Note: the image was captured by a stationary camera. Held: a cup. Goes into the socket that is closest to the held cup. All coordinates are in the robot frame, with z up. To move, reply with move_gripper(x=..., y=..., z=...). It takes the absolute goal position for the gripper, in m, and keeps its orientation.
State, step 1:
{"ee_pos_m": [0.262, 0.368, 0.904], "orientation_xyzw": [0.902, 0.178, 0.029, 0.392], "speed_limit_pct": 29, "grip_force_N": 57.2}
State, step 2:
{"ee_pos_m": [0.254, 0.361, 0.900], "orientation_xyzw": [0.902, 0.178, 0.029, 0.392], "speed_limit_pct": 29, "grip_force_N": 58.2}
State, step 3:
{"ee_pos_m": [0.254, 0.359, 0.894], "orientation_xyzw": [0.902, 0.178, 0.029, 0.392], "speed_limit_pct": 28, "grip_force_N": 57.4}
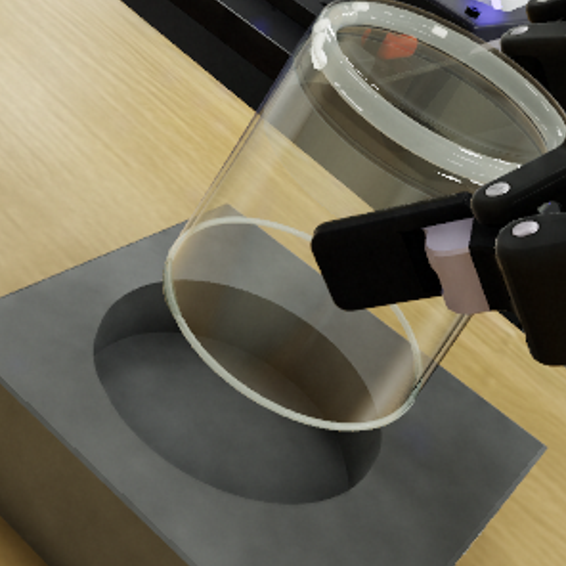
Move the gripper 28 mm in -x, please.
move_gripper(x=0.226, y=0.359, z=0.894)

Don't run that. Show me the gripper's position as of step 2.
[0.254, 0.361, 0.900]

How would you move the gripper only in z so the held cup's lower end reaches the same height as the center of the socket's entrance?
move_gripper(x=0.254, y=0.359, z=0.880)
